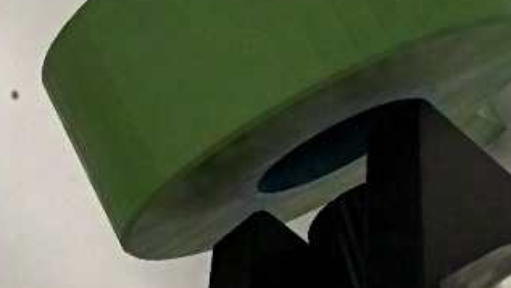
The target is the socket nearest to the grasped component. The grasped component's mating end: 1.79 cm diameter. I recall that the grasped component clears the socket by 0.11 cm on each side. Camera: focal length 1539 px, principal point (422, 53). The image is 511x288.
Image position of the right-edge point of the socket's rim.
(420, 103)
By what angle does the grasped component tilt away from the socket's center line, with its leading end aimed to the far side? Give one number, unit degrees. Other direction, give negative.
17
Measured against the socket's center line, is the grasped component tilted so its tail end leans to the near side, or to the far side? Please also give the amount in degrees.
near side, 17°
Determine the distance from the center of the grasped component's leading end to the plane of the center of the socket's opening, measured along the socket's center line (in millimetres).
8.4 mm
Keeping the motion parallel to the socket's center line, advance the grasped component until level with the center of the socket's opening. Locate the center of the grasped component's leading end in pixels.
(341, 146)
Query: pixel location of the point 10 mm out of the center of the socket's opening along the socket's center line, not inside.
(382, 226)
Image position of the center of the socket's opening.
(339, 146)
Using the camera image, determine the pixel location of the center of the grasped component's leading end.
(376, 213)
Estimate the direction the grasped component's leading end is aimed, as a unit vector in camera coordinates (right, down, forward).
[-0.33, -0.78, 0.53]
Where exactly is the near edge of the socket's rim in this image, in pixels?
(329, 127)
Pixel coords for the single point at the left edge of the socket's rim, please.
(257, 190)
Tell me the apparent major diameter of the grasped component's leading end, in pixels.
148 px
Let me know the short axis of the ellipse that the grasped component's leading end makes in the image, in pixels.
68 px
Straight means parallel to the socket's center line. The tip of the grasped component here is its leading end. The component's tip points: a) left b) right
b
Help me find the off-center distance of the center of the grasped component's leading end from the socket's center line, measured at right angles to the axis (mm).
0.2 mm
